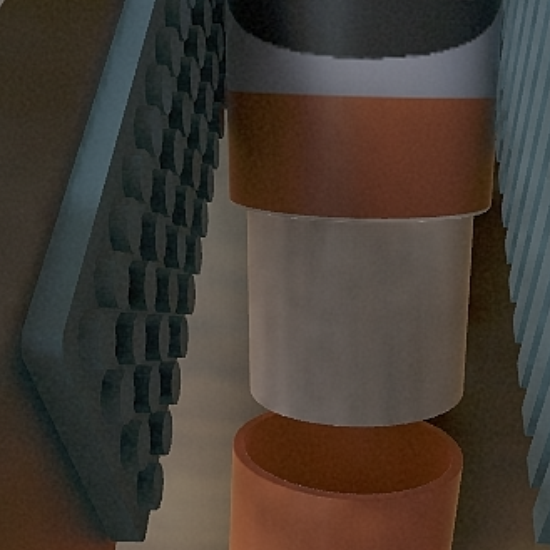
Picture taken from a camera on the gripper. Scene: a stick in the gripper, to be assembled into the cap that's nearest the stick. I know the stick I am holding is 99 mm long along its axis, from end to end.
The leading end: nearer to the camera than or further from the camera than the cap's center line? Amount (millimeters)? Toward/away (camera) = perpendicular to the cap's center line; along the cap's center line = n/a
nearer, 2.5 mm
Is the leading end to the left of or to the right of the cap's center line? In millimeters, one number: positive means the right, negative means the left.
0.3
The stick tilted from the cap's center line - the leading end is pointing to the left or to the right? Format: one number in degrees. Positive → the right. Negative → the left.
4
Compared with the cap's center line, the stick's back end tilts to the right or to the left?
left
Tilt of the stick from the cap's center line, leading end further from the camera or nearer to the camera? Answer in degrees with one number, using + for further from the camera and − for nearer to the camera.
-1
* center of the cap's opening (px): (349, 445)
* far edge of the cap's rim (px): (352, 407)
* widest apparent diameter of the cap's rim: 206 px
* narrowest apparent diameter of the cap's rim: 84 px
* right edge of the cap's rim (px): (452, 454)
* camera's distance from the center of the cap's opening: 10.3 cm
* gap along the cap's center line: 8.0 mm
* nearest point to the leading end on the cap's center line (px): (354, 379)
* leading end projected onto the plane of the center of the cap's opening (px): (351, 455)
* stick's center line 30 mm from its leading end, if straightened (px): (381, 99)
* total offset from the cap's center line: 2.6 mm
